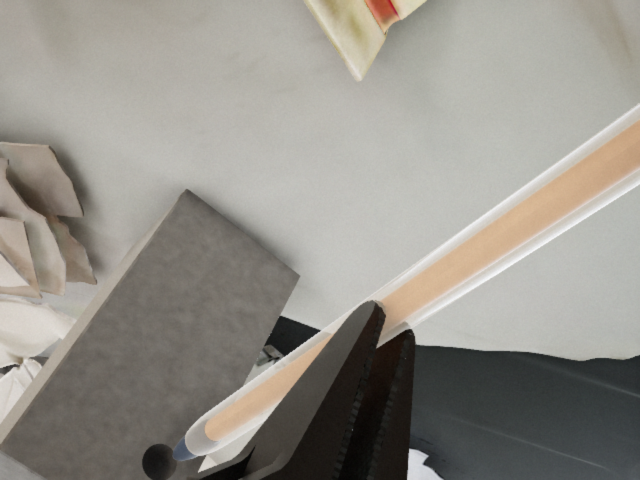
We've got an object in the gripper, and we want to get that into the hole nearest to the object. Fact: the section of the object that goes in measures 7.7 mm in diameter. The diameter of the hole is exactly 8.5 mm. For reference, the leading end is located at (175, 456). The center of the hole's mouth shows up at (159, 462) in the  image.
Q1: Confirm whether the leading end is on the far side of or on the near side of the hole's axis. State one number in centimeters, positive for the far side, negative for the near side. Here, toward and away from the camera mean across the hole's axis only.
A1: -0.03
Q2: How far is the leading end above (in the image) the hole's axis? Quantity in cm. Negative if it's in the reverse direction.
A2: -0.01
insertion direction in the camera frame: [-0.54, 0.38, 0.75]
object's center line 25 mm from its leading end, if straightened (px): (224, 436)
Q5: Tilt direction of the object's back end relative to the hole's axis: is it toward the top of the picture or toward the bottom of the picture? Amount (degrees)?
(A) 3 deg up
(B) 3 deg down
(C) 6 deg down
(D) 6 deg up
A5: D
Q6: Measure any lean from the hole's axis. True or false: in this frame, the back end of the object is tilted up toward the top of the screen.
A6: True
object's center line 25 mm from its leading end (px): (229, 420)
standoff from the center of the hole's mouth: 1.03 cm
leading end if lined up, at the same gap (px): (176, 455)
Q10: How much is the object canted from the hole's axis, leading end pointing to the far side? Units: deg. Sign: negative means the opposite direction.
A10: -6
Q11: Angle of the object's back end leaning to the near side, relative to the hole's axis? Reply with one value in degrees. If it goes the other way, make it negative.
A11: -6
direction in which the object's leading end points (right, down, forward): [-0.57, 0.49, 0.66]
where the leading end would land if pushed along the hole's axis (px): (158, 463)
